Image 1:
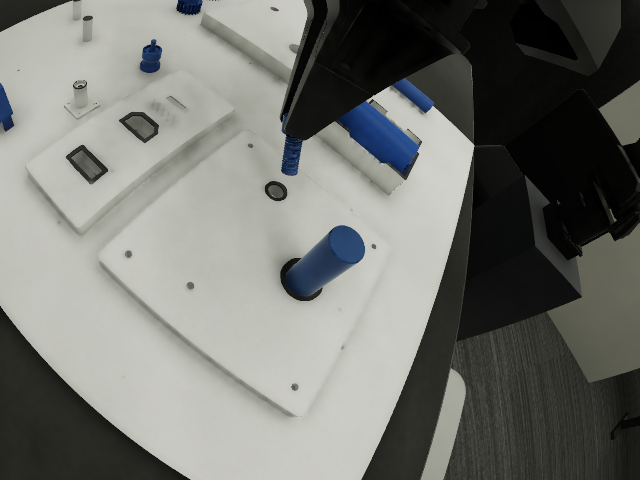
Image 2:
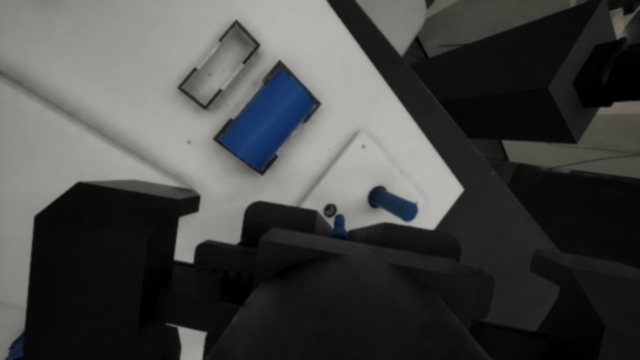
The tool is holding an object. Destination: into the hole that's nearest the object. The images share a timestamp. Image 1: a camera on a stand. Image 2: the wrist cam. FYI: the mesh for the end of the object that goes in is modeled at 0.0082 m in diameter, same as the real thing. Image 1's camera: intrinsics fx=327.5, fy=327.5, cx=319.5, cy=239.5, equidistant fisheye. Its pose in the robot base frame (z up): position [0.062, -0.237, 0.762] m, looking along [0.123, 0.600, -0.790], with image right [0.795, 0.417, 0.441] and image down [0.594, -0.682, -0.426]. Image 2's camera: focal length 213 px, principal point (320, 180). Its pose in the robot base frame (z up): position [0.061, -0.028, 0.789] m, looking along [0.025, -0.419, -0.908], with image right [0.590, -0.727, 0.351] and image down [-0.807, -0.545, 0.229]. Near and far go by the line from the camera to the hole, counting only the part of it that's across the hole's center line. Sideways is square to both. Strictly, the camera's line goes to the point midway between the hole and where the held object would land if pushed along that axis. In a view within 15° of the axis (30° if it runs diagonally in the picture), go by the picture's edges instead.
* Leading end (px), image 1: (289, 172)
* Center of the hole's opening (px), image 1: (276, 190)
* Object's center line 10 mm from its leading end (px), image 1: (291, 153)
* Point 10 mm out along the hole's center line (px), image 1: (283, 180)
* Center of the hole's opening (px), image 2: (330, 210)
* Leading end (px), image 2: (339, 218)
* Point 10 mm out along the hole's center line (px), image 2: (334, 214)
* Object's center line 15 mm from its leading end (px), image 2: (339, 229)
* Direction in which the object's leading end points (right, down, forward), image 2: [0.12, -0.38, 0.92]
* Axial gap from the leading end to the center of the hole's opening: 18 mm
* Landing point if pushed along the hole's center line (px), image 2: (330, 210)
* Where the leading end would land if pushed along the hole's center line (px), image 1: (276, 192)

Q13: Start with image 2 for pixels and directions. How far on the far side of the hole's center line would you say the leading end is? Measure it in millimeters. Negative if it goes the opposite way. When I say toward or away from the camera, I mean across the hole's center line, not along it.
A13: 0

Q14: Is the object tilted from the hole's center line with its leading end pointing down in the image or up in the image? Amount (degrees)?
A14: 25° up

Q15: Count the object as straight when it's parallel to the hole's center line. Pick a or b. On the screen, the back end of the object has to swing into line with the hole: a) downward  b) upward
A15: b

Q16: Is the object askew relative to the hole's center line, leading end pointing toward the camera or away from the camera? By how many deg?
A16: 14° away

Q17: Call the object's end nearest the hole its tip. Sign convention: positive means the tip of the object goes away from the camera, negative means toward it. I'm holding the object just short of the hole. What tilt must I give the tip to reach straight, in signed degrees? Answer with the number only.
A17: -14
